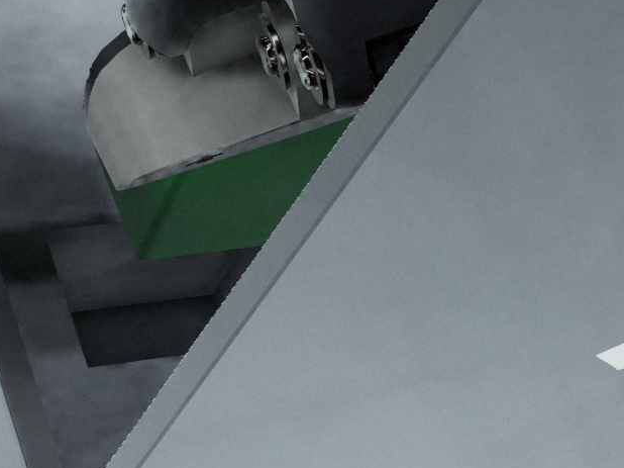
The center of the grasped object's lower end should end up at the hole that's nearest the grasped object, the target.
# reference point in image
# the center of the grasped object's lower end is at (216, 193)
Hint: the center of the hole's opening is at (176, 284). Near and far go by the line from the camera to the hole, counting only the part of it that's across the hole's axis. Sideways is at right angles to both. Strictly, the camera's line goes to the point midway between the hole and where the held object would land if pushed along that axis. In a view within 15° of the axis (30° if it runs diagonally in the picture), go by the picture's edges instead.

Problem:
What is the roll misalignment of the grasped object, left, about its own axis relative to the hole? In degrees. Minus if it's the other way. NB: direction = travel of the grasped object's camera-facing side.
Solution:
-1

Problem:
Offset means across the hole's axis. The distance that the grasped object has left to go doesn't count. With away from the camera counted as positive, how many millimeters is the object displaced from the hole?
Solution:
5.1 mm

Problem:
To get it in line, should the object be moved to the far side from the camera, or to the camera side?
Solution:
To the camera side, 5.1 mm.

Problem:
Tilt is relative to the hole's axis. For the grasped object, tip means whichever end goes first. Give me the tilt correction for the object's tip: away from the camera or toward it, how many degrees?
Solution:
Away from the camera, 3°

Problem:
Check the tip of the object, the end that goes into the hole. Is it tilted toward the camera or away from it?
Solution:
Toward the camera
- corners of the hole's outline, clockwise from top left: (42, 230), (263, 204), (310, 338), (86, 368)
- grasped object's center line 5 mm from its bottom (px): (227, 171)
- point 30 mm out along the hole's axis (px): (241, 165)
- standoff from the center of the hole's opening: 15.3 mm
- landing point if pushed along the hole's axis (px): (184, 253)
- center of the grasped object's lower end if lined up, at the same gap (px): (209, 225)
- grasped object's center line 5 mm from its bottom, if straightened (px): (227, 173)
